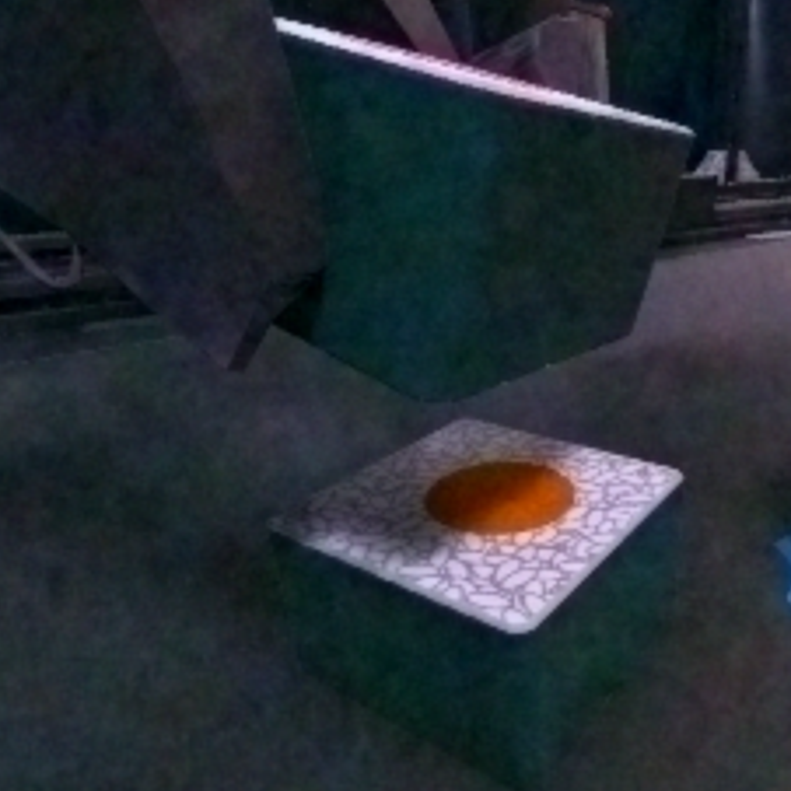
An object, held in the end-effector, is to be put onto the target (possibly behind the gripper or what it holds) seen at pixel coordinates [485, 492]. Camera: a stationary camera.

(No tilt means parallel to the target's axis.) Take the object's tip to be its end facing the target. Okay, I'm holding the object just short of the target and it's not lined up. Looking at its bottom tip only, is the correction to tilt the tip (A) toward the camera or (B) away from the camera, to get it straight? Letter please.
A

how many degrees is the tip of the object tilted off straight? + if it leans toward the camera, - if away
-6°

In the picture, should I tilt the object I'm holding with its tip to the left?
No

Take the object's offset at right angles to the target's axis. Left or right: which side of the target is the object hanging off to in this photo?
left
